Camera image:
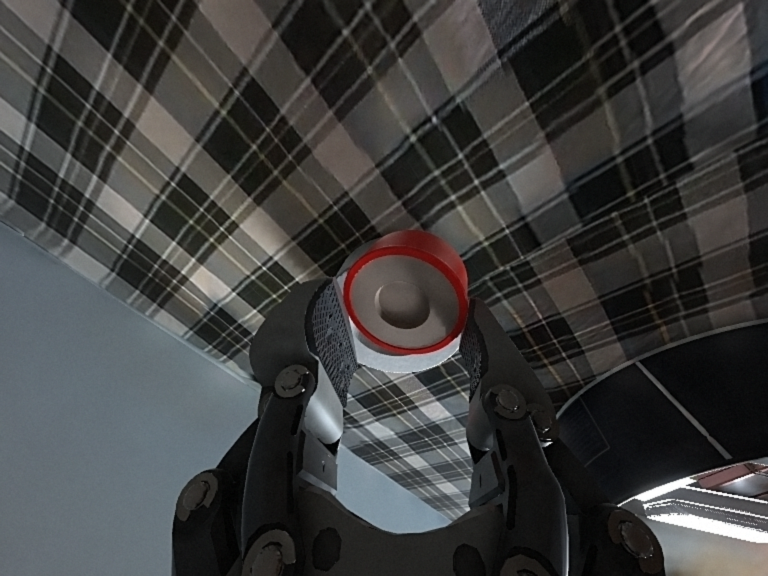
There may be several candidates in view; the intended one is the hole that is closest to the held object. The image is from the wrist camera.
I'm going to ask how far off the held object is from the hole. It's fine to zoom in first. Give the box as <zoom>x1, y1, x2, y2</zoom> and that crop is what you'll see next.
<zoom>250, 130, 580, 460</zoom>
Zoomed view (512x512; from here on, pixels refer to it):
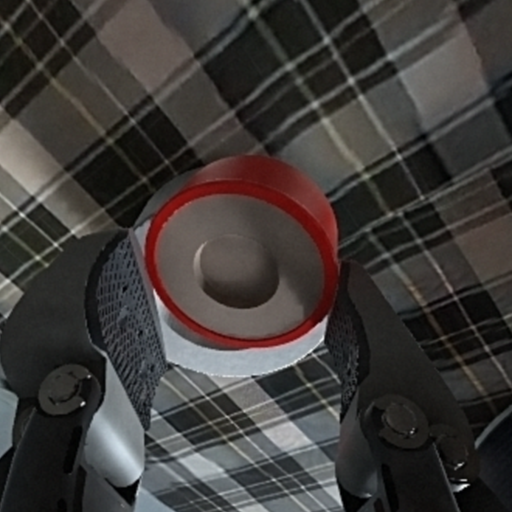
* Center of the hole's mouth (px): [222, 300]
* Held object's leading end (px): [251, 233]
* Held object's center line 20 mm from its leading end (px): [238, 266]
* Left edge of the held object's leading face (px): [176, 218]
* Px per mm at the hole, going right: 2.7
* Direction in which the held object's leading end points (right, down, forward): [0.28, -0.48, 0.83]
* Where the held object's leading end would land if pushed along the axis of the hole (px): [252, 226]
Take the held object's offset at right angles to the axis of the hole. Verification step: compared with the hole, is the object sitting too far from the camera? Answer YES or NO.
NO
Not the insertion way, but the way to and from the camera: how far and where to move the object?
32.6 mm farther from the camera
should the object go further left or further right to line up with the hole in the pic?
further left
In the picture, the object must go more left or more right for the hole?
More left
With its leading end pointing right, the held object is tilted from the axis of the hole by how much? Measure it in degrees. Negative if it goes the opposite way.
+9
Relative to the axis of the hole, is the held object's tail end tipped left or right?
Left
